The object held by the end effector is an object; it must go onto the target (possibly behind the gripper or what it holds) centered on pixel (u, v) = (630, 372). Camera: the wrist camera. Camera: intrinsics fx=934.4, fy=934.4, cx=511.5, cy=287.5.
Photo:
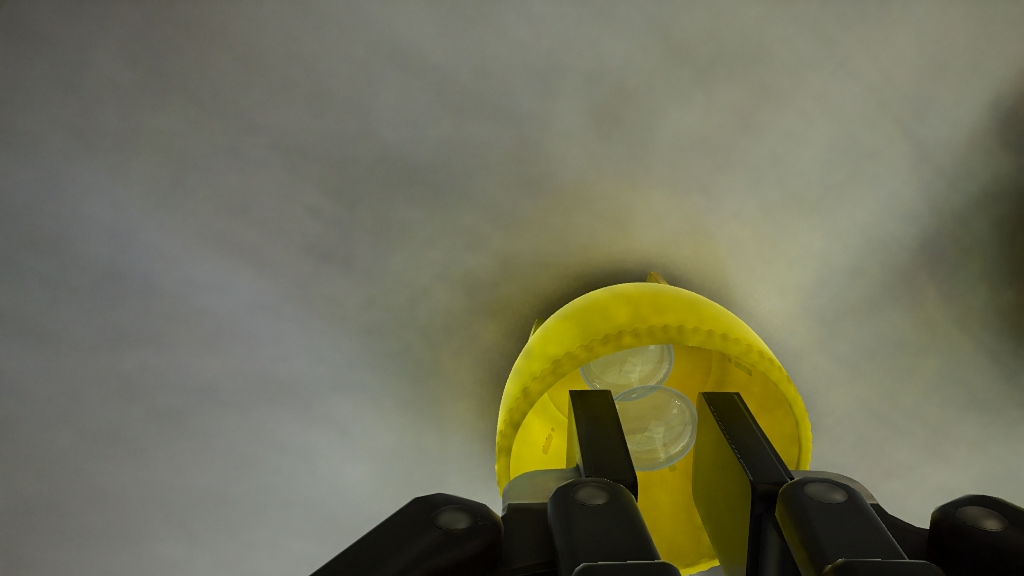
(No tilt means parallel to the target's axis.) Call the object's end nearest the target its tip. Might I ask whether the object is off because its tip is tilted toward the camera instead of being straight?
Yes
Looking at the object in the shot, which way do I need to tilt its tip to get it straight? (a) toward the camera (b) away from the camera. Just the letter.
b
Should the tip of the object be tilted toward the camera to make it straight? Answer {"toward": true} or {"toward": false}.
{"toward": false}
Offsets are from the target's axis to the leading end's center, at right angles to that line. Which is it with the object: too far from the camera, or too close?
Too close to the camera, 2.5 mm.
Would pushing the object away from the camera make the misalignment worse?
No
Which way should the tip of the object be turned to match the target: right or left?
Left
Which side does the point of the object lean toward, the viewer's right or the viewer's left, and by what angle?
The viewer's right, 4°
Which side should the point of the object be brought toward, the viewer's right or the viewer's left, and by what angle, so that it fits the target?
The viewer's left, 4°
